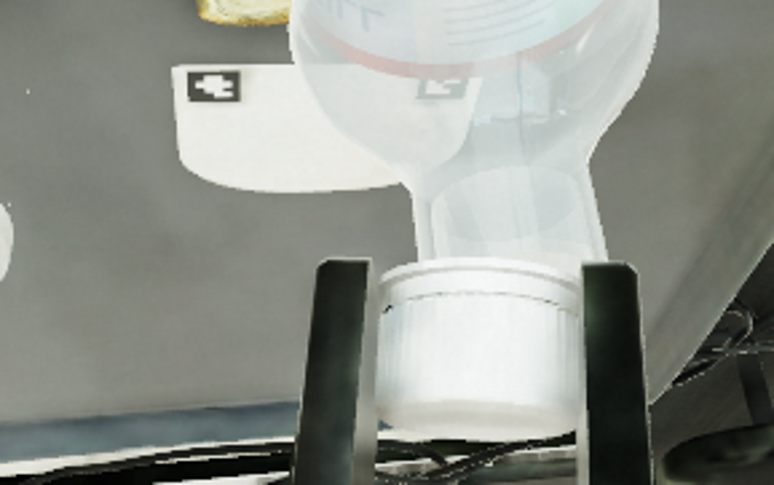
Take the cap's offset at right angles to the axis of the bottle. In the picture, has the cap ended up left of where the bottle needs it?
Yes

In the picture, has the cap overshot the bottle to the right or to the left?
It has overshot to the left.

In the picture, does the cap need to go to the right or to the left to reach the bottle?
It needs to go to the right.

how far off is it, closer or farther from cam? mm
closer, 16.2 mm

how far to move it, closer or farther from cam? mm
farther, 16.2 mm

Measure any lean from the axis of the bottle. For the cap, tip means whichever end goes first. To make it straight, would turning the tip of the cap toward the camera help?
No

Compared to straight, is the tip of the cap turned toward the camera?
Yes

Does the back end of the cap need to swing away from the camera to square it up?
No

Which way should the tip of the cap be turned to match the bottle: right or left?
Left
